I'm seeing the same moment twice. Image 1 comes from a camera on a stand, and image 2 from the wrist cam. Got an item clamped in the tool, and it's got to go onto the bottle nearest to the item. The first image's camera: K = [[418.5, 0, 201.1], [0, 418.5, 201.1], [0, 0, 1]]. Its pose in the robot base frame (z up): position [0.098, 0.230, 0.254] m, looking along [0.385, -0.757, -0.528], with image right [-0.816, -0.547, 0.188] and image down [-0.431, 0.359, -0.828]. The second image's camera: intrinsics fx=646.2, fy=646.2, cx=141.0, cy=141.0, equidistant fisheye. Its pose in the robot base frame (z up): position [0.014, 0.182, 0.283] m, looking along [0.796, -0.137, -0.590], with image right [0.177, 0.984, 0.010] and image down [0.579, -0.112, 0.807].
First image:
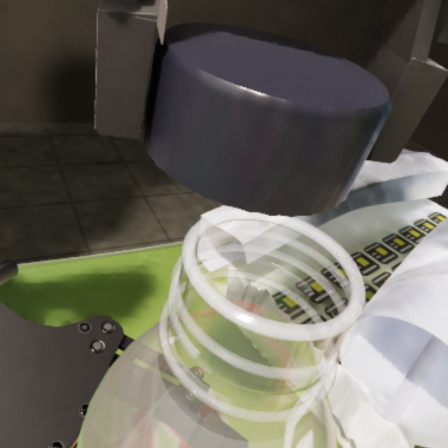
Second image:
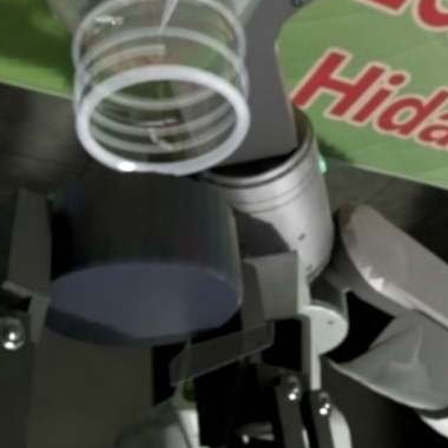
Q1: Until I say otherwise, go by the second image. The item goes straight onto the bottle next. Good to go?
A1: Not yet. Tilt the item's rear end 3° further from the camera, pivoting on its leading end. Shift the item 6 mm to the right and 15 mm nearer to the camera. Then guide it straight on.
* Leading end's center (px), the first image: (247, 150)
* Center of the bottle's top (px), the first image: (275, 257)
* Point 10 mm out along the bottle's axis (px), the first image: (292, 212)
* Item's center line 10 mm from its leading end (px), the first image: (262, 102)
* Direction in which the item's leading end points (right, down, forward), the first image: [-0.21, 0.80, 0.57]
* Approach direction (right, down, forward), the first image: [-0.19, 0.83, 0.53]
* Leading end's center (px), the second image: (133, 229)
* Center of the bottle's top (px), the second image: (162, 130)
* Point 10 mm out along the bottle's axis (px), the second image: (164, 174)
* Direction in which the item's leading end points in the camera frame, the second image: [-0.03, -0.78, 0.63]
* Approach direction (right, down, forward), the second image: [-0.01, -0.81, 0.59]
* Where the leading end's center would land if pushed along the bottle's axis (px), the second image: (133, 175)
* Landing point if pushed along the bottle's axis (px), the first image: (232, 206)
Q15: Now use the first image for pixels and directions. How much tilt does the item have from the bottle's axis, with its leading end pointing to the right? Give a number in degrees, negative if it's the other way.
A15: -2
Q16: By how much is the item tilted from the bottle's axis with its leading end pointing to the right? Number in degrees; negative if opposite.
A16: -2
